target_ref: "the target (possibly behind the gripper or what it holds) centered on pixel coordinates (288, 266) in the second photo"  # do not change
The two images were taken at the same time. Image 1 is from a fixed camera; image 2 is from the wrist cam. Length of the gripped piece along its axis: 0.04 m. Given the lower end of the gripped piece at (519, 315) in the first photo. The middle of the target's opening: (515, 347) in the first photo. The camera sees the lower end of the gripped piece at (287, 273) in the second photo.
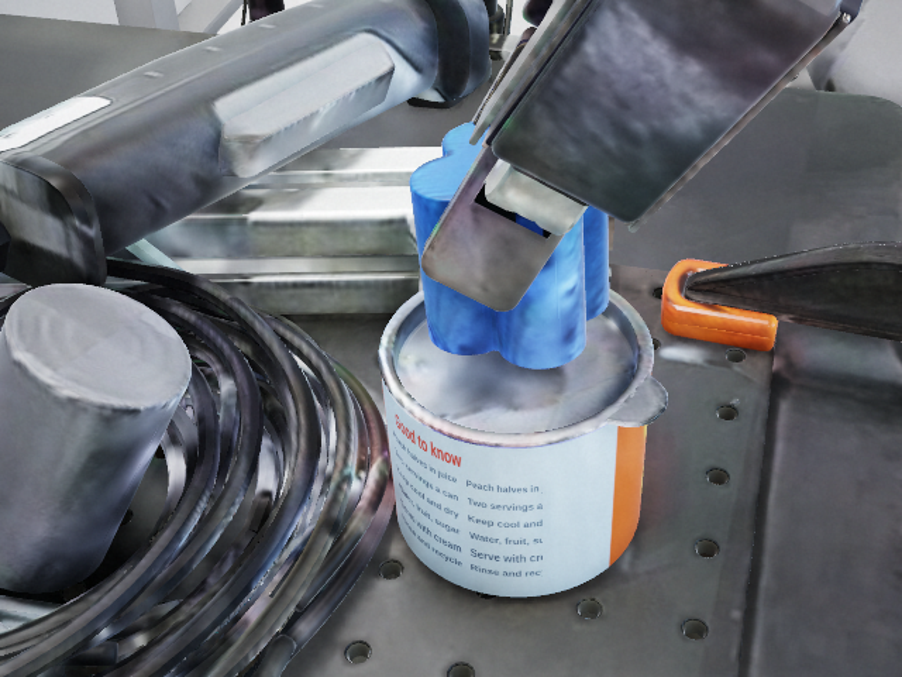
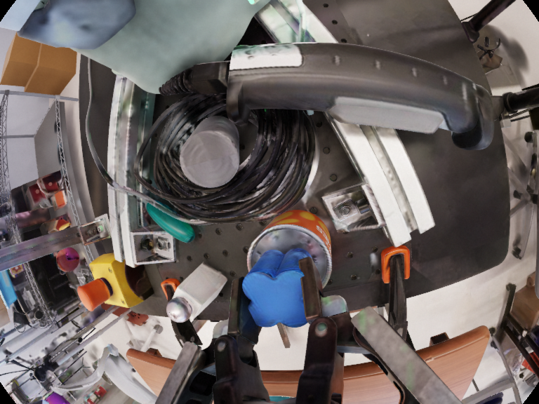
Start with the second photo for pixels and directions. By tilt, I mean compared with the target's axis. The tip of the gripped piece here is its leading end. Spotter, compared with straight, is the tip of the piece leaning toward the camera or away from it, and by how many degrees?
Away from the camera, 5°
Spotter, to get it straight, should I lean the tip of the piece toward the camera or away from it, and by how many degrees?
Toward the camera, 5°
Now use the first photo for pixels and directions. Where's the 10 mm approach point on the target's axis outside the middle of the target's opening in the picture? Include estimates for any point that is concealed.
(515, 314)
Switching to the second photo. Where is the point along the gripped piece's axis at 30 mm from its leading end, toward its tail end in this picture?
(279, 293)
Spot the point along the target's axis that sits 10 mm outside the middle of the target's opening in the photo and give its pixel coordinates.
(285, 272)
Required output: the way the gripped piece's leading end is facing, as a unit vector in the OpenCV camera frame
[0.21, -0.09, 0.97]
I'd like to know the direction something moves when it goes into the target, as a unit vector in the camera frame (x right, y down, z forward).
[0.23, -0.17, 0.96]
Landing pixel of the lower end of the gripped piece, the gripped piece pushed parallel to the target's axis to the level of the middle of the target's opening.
(289, 267)
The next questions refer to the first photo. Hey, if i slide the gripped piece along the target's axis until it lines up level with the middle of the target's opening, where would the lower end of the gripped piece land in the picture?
(519, 346)
